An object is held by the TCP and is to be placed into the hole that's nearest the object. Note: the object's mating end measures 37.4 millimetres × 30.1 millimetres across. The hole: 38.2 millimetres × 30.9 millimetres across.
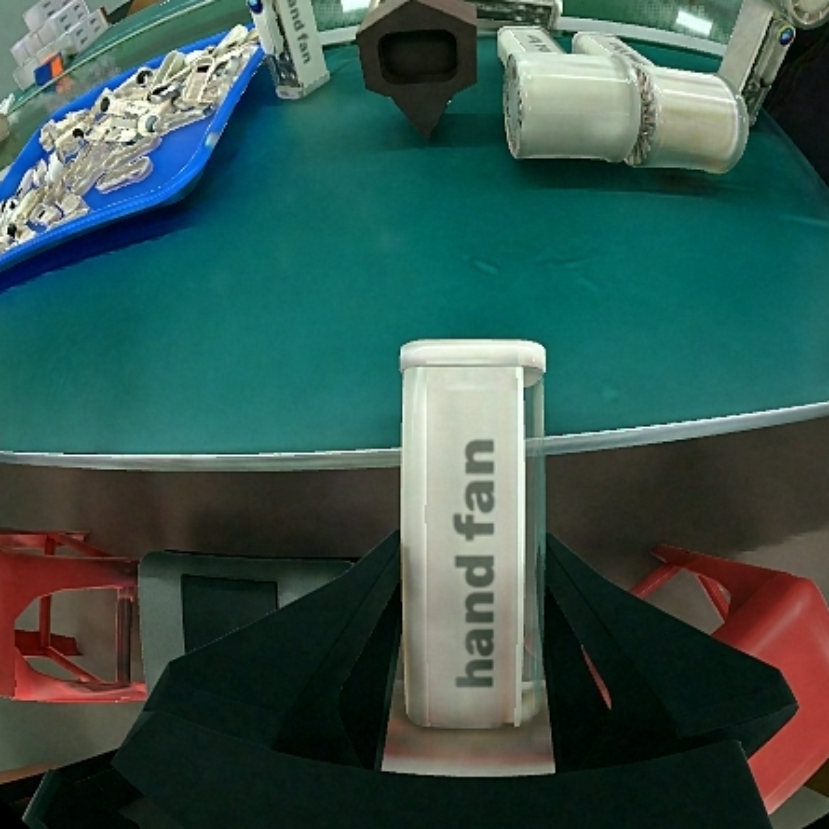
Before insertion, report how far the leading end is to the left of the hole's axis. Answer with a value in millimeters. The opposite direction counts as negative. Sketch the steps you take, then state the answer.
Leading end at (472, 354), hole at (417, 57)
Gap along the axis ≈ 156.5 mm
Pushed straight in, it lands at (470, 79)
Its miss has a component of 55.2 px to the right
Scale that way ≈ 2.03 px/mm
Offset = 55.2 / 2.03 = 27.2 mm
=> -27.2
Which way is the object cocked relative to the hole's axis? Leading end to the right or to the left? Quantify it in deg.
1° left
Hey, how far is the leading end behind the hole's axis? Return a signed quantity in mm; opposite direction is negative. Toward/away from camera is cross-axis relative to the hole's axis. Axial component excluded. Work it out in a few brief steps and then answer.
Leading end at (472, 354), hole at (417, 57)
Gap along the axis ≈ 156.5 mm
Pushed straight in, it lands at (470, 79)
Its miss has a component of 18.3 px away from the viewer
Scale that way ≈ 1.69 px/mm
Offset = 18.3 / 1.69 = 10.8 mm
=> 10.8
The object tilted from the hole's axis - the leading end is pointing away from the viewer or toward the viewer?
Toward
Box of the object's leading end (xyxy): [395, 338, 549, 367]
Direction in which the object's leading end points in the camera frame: [0.00, -0.98, 0.20]
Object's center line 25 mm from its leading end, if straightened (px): (473, 443)
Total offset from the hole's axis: 29.3 mm
